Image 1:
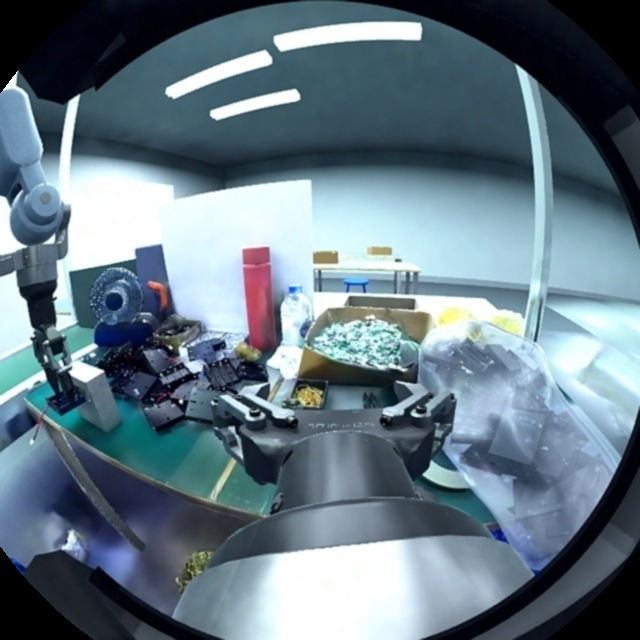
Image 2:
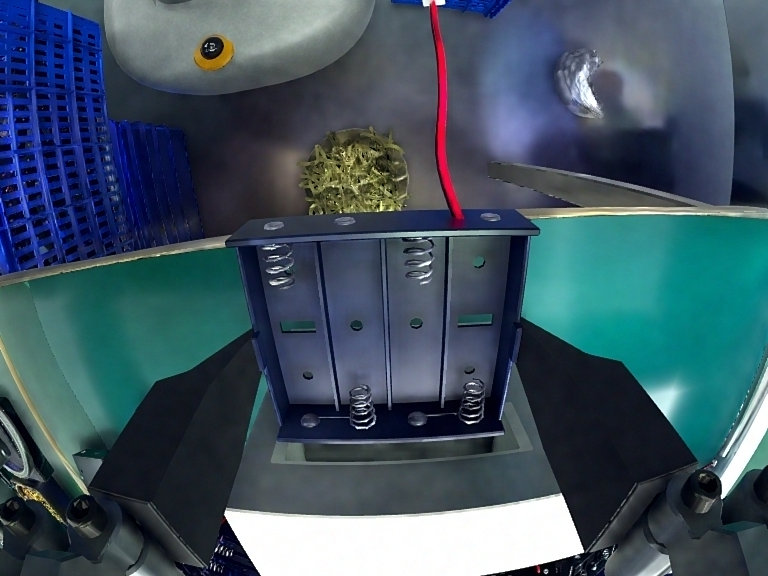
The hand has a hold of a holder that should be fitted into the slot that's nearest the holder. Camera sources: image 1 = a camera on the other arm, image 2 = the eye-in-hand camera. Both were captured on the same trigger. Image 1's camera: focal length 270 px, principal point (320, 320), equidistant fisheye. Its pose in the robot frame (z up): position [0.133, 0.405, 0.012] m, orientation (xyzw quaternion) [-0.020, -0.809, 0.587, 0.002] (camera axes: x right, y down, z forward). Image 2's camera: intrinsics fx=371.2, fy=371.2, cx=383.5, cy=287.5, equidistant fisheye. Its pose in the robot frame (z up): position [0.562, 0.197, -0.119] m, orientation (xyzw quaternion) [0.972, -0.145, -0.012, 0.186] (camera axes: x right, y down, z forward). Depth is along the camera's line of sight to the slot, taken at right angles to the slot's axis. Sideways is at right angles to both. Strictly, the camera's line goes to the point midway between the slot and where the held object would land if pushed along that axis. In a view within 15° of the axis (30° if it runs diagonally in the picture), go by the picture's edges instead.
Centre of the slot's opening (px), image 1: (79, 391)
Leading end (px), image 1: (77, 392)
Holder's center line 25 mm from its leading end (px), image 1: (66, 398)
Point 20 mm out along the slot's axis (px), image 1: (71, 396)
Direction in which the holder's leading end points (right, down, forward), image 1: [0.21, -0.24, 0.95]
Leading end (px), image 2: (390, 424)
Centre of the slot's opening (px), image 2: (401, 435)
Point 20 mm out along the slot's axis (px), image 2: (401, 382)
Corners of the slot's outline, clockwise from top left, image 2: (295, 414), (501, 405), (520, 448), (284, 460)
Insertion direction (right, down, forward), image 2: [0.03, 0.93, 0.37]
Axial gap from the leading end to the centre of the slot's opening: 6.5 mm
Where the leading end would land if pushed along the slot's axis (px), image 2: (390, 440)
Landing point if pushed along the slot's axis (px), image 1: (80, 390)
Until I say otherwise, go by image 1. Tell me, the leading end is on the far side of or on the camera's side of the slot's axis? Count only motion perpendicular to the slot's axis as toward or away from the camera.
Camera's side
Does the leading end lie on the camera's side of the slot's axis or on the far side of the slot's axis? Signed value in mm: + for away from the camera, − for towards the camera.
-4.0
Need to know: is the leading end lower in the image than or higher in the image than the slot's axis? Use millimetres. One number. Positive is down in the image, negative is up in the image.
-0.6
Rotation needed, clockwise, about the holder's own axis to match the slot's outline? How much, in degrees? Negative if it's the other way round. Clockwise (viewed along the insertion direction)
-1
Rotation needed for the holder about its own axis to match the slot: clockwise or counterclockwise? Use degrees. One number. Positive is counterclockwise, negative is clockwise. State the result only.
1
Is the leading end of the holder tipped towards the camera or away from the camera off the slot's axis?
Away
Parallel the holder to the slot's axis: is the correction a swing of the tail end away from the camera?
Yes
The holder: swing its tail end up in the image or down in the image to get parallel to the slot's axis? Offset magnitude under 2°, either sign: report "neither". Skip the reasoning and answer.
Down
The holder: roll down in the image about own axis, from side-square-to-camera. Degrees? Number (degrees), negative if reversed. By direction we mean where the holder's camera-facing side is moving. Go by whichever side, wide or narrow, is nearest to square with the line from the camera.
25
